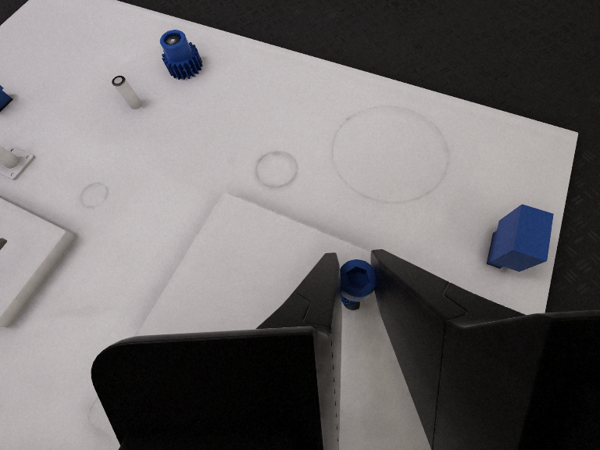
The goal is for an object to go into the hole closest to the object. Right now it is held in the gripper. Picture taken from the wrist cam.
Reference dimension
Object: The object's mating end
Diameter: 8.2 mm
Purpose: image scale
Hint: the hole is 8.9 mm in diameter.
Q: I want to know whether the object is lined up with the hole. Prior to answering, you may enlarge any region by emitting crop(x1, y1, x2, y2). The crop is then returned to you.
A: crop(290, 220, 390, 320)
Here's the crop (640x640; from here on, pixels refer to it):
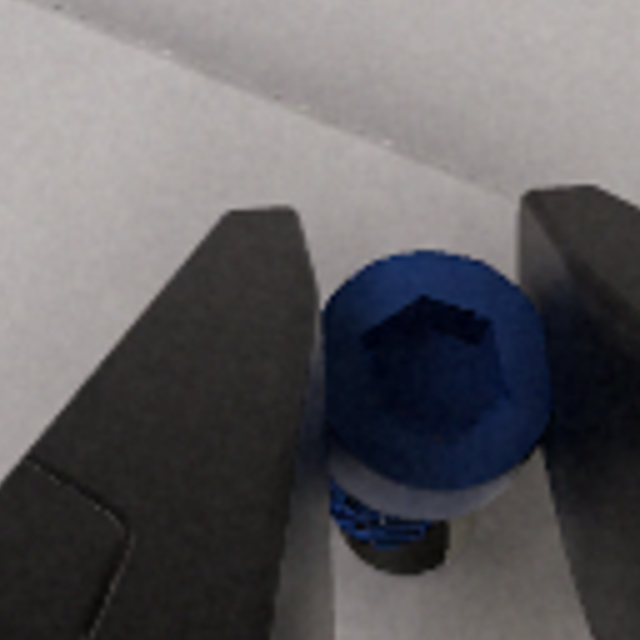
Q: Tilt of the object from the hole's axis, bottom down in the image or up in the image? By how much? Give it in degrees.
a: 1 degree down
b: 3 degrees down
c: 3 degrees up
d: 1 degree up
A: b
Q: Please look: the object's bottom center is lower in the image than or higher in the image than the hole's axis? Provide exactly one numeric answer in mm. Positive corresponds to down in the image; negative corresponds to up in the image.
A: -1.0
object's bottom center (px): (381, 483)
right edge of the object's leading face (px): (447, 482)
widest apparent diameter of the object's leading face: 133 px
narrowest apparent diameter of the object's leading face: 124 px
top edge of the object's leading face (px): (377, 419)
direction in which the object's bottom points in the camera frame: [0.05, 0.42, 0.91]
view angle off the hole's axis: 10 degrees
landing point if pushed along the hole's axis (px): (379, 487)
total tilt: 3 degrees
